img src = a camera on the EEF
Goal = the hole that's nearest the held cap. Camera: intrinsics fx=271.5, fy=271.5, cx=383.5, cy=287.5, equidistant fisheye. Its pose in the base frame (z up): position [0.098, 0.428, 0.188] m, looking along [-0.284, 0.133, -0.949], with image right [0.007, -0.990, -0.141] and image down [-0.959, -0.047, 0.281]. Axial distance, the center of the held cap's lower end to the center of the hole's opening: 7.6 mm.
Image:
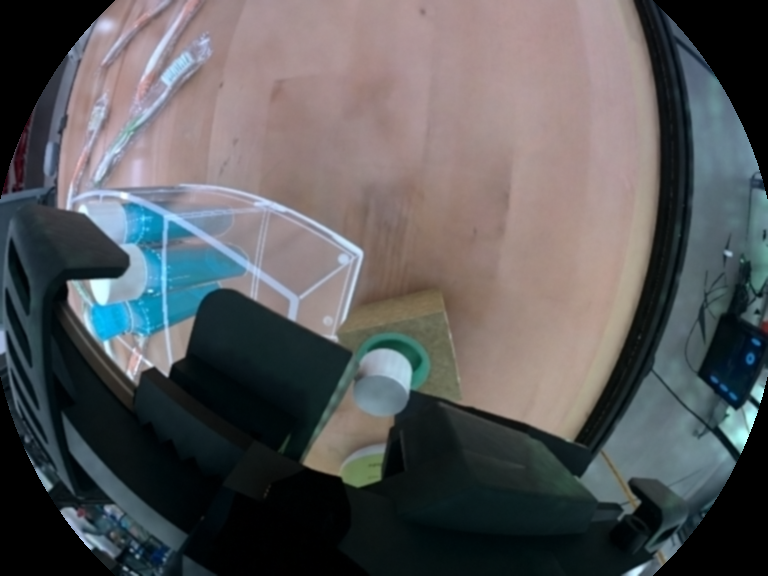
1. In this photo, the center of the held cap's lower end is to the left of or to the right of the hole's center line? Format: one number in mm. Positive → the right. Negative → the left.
-3
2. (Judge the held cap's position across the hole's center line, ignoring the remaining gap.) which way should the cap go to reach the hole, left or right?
right
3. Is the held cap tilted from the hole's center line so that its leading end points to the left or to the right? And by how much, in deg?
1° left
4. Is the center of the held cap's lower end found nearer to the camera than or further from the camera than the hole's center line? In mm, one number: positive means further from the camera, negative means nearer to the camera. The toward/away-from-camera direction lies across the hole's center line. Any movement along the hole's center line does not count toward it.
-2
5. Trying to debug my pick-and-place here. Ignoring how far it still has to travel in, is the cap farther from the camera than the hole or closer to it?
Closer
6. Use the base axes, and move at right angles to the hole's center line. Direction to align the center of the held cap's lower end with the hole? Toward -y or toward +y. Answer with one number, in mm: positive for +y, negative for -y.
-2
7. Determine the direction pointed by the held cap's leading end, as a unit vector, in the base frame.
[0.03, 0.02, -1.00]
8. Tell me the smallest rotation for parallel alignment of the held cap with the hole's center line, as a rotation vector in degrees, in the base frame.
[-1, 2, 0]
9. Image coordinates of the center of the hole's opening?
(392, 365)
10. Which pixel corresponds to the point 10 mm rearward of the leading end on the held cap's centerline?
(382, 384)
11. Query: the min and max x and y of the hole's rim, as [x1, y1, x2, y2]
[362, 339, 423, 389]
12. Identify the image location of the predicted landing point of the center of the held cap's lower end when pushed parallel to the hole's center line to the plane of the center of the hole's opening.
(387, 361)
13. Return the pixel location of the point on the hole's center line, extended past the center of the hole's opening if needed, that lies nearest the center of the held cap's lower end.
(390, 375)
